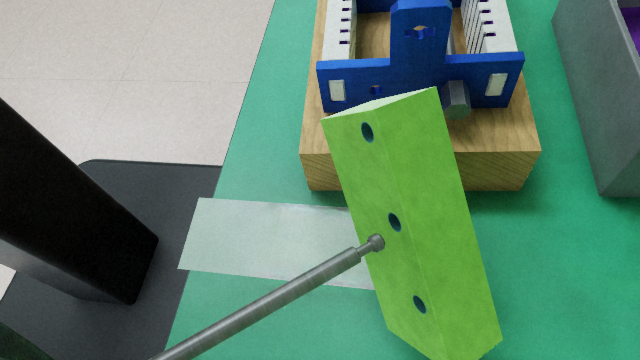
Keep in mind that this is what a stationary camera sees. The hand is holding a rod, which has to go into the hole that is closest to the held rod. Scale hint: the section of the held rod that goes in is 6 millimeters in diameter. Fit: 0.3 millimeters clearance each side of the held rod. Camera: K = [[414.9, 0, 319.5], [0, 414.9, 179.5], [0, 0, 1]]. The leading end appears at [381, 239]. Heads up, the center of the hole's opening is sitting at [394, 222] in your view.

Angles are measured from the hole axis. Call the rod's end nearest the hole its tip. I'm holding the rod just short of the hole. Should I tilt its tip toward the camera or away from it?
Away from the camera.
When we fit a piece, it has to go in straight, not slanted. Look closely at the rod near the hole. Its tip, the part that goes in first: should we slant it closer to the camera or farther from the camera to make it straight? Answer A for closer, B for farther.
B
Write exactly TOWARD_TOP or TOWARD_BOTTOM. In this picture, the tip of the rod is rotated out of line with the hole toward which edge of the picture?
TOWARD_TOP
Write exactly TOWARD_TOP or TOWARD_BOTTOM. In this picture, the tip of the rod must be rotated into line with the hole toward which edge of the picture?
TOWARD_BOTTOM
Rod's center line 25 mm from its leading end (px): [316, 276]
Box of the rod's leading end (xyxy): [376, 231, 386, 247]
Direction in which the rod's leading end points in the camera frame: [0.86, -0.43, 0.27]
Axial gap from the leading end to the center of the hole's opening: 7.1 mm
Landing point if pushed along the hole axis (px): [398, 231]
